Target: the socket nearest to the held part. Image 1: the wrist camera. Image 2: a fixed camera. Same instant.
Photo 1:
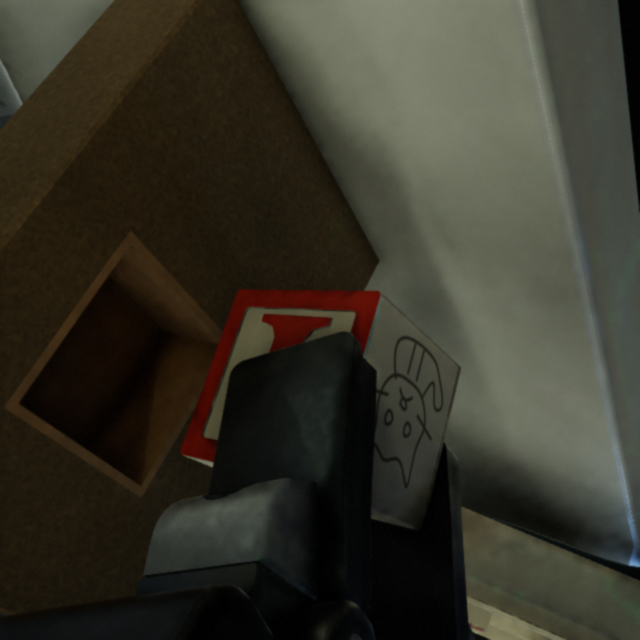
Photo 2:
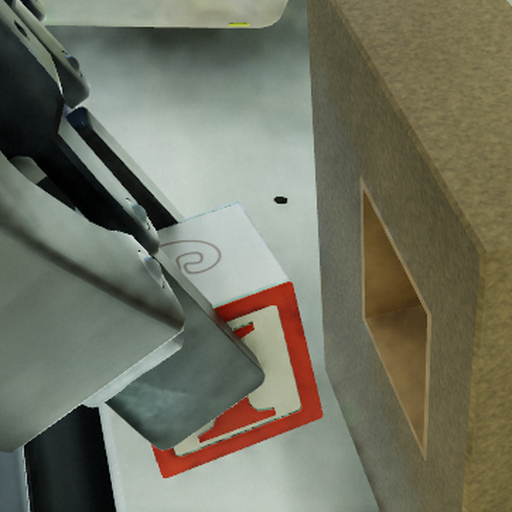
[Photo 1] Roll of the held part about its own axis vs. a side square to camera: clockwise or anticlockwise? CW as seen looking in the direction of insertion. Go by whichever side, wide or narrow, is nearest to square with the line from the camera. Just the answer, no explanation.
clockwise
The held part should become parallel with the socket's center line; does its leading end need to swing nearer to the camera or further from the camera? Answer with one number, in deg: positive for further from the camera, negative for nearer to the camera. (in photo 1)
-4.3
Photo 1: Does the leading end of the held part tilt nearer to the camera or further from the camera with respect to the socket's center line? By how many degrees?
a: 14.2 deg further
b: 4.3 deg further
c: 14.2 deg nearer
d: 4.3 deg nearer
b
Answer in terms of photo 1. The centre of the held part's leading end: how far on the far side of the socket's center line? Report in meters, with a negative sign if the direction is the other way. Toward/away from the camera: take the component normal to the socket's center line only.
+0.0167
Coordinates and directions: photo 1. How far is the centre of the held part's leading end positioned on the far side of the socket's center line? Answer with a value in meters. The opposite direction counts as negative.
+0.0167
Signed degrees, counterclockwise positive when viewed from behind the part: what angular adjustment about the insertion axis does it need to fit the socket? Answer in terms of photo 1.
-10.4
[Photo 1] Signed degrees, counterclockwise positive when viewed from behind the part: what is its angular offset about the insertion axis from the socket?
+10.4
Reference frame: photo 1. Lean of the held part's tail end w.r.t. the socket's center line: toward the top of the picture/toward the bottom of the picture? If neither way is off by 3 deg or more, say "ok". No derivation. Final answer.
up
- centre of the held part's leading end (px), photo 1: (262, 398)
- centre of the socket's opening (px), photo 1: (136, 370)
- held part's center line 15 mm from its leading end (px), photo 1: (328, 408)
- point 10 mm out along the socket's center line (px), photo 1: (175, 382)
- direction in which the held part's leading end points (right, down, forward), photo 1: [-0.79, -0.03, 0.61]
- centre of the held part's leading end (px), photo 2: (280, 305)
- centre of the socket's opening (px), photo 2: (392, 317)
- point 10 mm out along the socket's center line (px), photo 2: (334, 330)
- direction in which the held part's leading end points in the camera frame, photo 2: [0.93, -0.32, 0.19]
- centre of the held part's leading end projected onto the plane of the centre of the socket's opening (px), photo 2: (365, 286)
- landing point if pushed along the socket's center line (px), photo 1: (201, 380)
